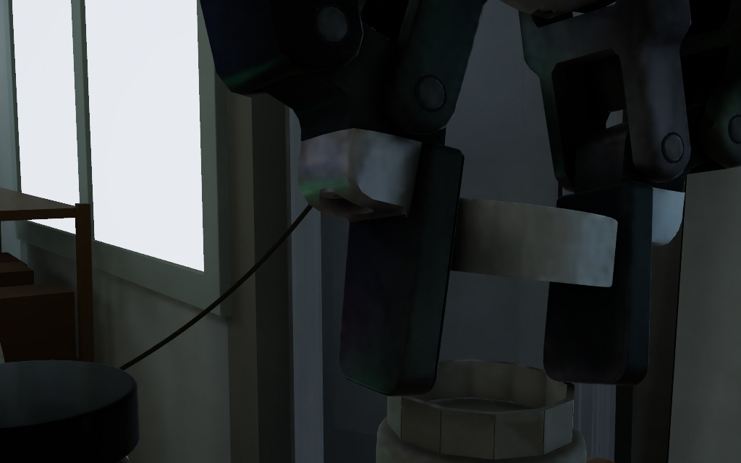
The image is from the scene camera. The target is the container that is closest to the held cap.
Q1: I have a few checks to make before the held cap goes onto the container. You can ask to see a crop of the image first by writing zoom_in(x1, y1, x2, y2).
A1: zoom_in(320, 83, 700, 463)
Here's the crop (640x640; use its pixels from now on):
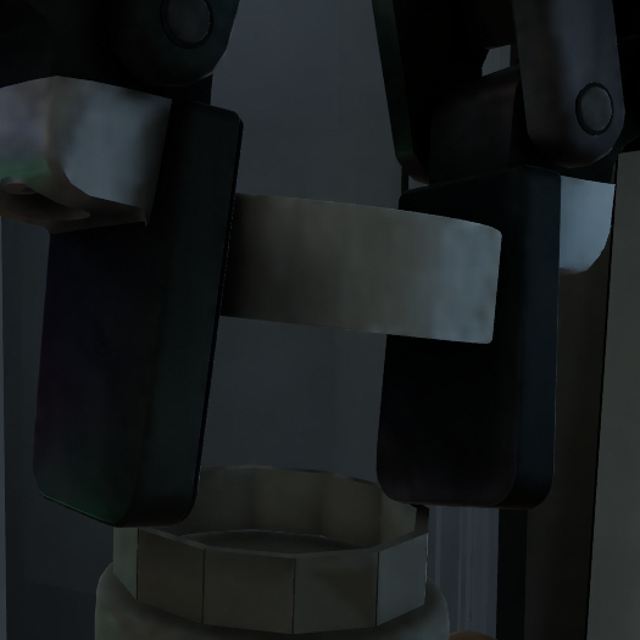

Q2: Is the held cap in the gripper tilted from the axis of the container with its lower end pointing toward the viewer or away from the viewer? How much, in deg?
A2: toward, 8.7 deg

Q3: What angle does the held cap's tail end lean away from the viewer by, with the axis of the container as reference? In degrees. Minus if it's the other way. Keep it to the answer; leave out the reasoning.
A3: 8.7

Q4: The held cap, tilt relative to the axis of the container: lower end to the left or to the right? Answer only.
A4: left

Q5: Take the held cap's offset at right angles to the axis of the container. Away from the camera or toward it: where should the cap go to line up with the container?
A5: Away from it

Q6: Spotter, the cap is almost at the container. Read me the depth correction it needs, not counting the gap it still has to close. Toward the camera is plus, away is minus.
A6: -7.4 mm

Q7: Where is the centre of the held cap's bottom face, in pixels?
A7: (291, 322)

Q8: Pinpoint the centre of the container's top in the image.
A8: (270, 506)

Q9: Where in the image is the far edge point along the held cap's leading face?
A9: (288, 320)

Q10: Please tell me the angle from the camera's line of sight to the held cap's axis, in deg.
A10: 89.5 deg

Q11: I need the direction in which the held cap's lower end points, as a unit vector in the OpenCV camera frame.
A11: [-0.11, 0.99, -0.03]

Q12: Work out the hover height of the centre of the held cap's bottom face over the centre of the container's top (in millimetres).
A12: 22.7 mm

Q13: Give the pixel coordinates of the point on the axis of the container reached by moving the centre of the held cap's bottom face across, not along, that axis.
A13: (276, 311)

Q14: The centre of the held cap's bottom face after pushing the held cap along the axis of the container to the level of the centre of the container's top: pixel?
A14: (285, 526)

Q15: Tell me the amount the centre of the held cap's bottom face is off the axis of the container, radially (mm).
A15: 7.5 mm
